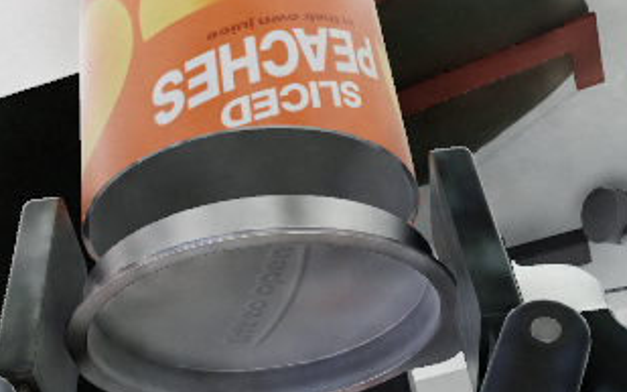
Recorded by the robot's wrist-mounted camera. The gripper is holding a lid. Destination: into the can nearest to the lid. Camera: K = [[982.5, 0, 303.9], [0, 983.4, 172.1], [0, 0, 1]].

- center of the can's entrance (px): (253, 223)
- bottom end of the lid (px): (262, 294)
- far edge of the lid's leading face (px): (270, 366)
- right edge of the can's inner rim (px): (413, 204)
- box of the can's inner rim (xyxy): [89, 125, 409, 299]
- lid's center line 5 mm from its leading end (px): (264, 320)
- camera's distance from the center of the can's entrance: 18.7 cm
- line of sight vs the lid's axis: 62 degrees
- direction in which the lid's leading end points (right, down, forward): [-0.12, -0.81, 0.57]
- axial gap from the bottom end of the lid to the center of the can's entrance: 19.6 mm
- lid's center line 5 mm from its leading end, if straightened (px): (265, 320)
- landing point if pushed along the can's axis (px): (250, 198)

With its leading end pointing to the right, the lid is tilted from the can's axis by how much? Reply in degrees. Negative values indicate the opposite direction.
1

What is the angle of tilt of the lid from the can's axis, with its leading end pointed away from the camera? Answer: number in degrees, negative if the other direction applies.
1

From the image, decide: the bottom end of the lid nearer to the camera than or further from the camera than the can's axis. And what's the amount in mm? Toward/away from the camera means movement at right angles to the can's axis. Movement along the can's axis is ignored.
9.0 mm nearer

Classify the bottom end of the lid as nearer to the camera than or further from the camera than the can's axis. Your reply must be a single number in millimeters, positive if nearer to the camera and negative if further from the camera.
9.0
